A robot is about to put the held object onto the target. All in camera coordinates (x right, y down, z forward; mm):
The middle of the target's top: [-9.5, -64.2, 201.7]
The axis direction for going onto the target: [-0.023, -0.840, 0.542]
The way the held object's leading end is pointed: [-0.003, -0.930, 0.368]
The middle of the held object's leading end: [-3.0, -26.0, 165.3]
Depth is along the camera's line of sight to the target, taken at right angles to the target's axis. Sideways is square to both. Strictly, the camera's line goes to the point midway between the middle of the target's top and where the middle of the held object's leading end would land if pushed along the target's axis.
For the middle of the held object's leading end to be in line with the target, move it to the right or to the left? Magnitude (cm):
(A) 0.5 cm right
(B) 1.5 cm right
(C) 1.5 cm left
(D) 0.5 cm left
D
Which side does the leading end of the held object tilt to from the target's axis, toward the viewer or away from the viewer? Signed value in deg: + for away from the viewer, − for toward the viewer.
-11
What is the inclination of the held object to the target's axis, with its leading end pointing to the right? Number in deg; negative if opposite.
1
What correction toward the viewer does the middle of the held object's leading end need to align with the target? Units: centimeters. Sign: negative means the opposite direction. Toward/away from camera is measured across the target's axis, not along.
-1.0
